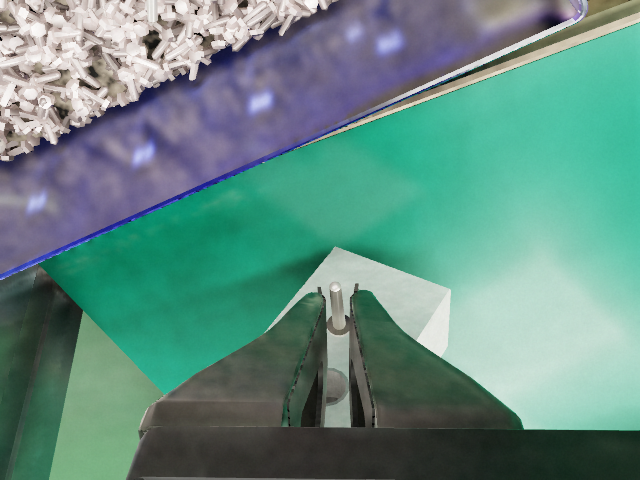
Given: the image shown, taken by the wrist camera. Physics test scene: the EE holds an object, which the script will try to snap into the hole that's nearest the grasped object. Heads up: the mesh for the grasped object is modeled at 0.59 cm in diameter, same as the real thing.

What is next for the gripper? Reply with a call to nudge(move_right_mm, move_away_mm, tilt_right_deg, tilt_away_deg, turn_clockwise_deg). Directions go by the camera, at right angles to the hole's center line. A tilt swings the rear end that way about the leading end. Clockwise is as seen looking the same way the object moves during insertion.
nudge(-4.9, 0.1, 1, 10, 0)
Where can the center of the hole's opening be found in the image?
(326, 386)
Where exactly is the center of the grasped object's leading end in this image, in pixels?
(339, 328)
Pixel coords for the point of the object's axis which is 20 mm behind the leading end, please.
(334, 283)
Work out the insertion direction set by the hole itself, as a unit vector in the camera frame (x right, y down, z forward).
[0.08, 0.72, 0.69]
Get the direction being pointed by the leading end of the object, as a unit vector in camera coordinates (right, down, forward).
[0.07, 0.59, 0.81]
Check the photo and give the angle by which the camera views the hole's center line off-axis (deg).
36°
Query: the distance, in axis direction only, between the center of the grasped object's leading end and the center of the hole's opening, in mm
22.5 mm
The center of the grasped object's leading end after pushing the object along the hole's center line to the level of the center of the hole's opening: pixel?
(345, 384)
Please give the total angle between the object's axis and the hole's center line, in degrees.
10°
